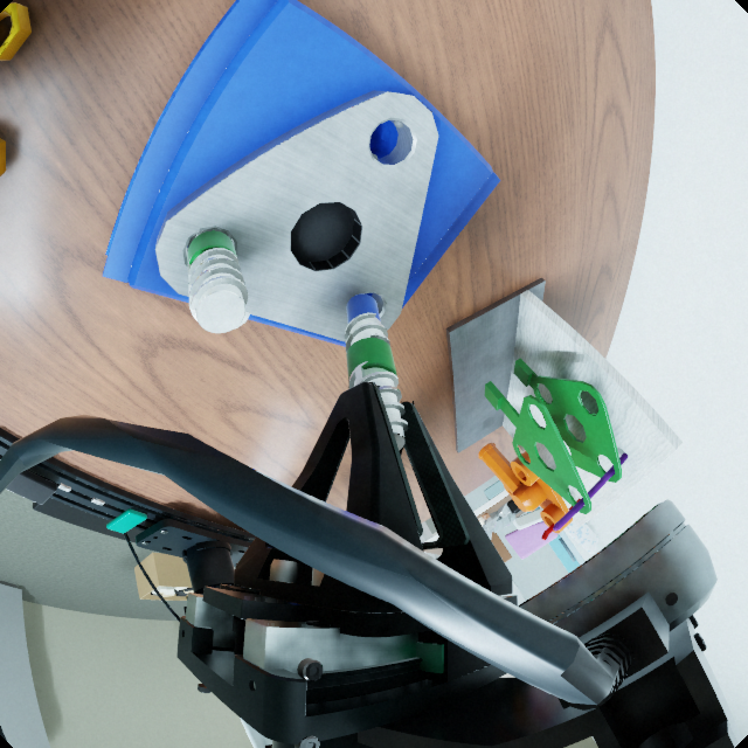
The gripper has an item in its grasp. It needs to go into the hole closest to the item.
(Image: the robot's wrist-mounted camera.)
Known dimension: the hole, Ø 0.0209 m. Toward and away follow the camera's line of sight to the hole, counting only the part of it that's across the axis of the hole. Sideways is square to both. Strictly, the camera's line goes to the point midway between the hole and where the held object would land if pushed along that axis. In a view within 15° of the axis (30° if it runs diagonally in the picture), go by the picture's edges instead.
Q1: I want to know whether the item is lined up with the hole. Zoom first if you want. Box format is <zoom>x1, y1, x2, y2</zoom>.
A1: <zoom>310, 240, 470, 400</zoom>
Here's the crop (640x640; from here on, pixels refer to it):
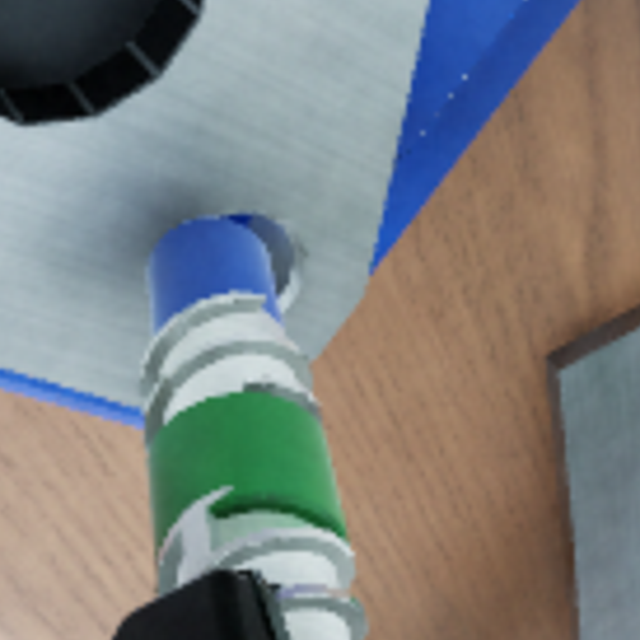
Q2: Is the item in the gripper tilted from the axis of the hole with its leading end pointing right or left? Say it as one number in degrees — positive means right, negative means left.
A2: 16
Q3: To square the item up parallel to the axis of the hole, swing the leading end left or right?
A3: Left
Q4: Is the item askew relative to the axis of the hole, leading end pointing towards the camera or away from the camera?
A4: Away
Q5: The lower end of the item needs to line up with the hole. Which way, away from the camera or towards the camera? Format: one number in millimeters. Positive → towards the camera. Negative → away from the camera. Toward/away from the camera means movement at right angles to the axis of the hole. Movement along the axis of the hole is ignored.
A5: -10
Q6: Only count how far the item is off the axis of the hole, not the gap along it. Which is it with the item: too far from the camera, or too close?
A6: Too close to the camera, 10 mm.
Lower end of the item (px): (206, 256)
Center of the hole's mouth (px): (228, 282)
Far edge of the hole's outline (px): (263, 328)
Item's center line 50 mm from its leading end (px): (248, 532)
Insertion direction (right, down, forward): [-0.43, -0.67, 0.61]
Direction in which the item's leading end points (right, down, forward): [-0.11, -0.72, 0.69]
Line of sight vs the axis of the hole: 44 deg
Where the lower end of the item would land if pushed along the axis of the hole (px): (193, 239)
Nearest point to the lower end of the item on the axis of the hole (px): (241, 299)
